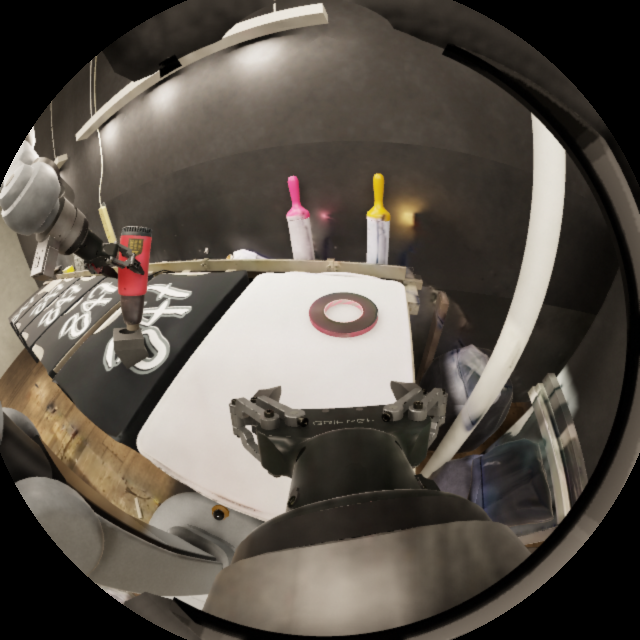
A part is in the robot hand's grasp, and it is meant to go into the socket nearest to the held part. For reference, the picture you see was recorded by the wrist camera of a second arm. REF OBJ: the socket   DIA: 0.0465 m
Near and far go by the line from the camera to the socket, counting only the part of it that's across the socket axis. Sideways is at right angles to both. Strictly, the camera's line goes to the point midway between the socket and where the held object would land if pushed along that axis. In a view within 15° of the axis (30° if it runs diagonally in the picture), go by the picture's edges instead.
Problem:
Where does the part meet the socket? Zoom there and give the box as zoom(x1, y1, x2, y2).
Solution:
zoom(90, 260, 190, 360)
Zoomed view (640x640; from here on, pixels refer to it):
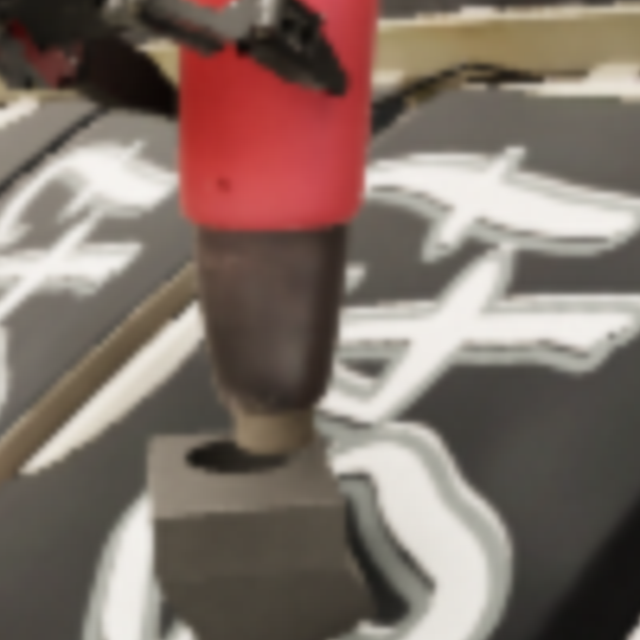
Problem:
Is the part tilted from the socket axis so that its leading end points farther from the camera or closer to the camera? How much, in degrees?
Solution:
Farther, 1 degree
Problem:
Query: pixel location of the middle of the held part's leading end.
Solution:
[276, 440]
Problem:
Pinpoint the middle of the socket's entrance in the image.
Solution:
[243, 454]
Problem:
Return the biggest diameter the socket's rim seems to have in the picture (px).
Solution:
117 px
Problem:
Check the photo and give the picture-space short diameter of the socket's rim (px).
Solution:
35 px
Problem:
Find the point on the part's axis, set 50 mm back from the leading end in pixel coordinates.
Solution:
[271, 304]
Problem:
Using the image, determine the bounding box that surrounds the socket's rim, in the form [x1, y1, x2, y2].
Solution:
[185, 437, 301, 473]
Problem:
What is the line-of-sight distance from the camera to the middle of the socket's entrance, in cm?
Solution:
60.6 cm
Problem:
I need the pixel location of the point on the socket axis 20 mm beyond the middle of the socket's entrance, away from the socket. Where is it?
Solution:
[241, 400]
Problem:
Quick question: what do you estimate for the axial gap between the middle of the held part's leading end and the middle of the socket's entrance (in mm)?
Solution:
3.9 mm
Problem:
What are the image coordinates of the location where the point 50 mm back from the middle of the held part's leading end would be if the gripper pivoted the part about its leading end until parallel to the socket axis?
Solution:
[273, 303]
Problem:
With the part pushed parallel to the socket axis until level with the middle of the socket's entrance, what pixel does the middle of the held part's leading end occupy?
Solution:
[276, 451]
